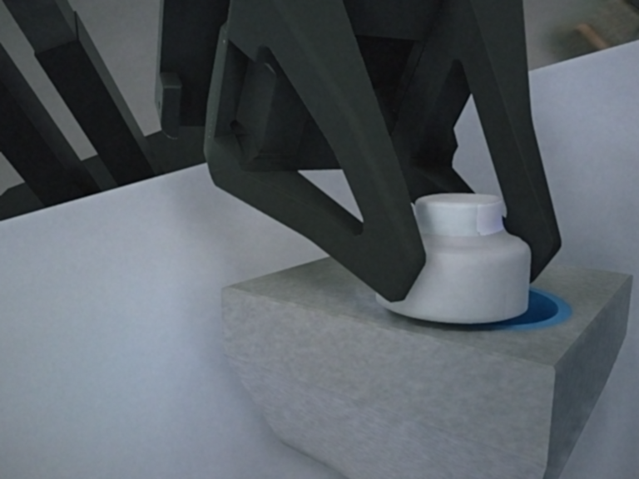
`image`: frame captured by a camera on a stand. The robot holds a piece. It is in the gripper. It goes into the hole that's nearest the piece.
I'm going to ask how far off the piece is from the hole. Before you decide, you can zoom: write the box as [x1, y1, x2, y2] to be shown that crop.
[230, 80, 610, 460]
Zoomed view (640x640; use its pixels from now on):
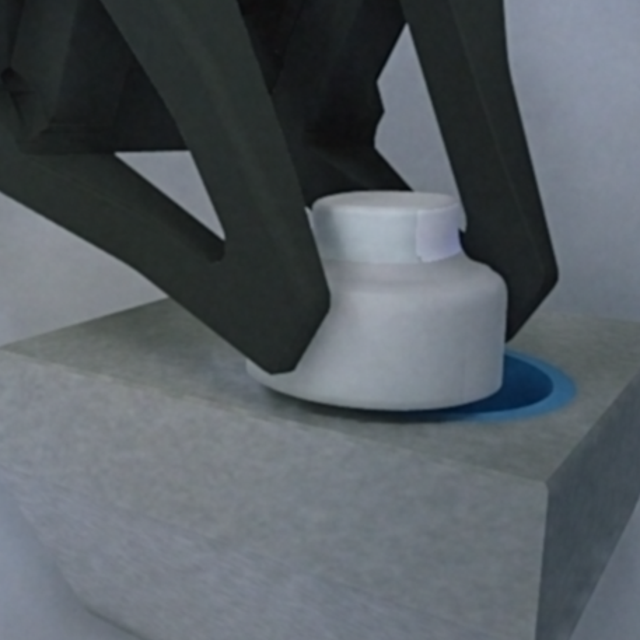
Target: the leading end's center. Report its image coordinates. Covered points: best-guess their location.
[370, 373]
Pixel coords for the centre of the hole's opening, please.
[417, 370]
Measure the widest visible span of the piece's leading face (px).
254
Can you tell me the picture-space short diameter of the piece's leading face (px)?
67
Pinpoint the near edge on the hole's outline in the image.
[418, 411]
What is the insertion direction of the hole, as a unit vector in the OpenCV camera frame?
[-0.01, 0.98, 0.19]
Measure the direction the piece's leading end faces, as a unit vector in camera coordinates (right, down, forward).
[0.00, 0.99, 0.16]
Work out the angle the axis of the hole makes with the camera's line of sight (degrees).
74
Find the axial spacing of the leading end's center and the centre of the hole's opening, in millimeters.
1.2
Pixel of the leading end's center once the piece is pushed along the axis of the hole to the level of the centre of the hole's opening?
[369, 382]
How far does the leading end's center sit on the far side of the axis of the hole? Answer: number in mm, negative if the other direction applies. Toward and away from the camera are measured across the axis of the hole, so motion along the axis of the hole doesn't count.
-7.3
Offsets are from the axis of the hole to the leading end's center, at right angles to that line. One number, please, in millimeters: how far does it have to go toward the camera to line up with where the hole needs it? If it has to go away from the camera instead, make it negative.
-7.3 mm
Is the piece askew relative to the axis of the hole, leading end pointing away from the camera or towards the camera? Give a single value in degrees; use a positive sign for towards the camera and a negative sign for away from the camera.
1
